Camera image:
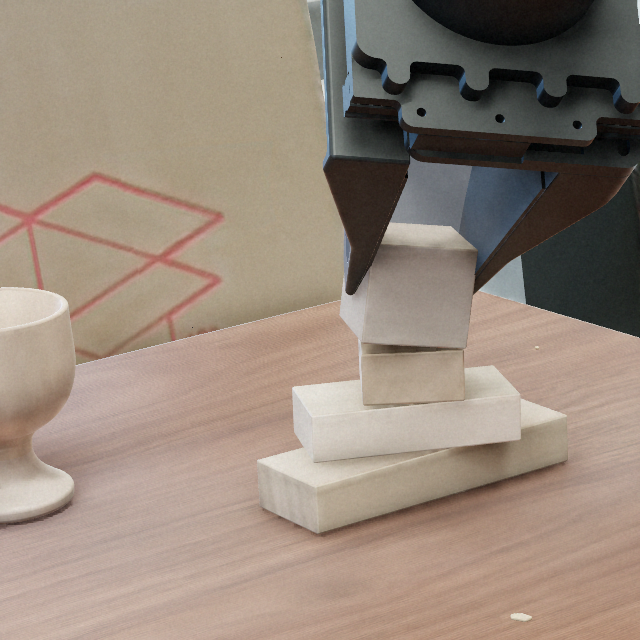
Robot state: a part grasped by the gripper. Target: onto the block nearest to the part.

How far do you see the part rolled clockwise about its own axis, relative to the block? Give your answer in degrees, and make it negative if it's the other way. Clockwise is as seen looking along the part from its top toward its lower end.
-11
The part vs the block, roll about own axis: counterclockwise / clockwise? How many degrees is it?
counterclockwise, 11 deg
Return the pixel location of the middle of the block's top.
(409, 337)
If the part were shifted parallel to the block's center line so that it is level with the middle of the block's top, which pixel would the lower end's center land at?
(402, 341)
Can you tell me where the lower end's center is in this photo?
(401, 332)
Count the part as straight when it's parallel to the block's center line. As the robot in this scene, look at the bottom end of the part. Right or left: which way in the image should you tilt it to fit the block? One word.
right
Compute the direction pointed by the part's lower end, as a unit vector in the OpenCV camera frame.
[-0.11, 0.96, 0.25]
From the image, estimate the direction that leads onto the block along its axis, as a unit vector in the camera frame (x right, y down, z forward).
[0.05, 0.96, 0.28]
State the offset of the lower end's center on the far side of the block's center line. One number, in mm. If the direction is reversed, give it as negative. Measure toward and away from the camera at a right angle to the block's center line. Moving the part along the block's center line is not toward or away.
-4.4
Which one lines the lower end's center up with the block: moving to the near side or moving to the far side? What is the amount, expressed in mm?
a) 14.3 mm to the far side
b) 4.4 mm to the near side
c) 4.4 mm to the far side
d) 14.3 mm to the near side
c
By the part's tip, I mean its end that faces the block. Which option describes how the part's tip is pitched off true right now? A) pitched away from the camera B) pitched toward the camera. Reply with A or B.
B
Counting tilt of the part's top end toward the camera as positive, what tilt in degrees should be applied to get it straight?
2°
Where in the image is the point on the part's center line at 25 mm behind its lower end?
(412, 246)
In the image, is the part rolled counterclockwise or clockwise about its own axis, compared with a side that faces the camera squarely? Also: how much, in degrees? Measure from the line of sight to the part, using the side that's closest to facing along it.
counterclockwise, 16 deg
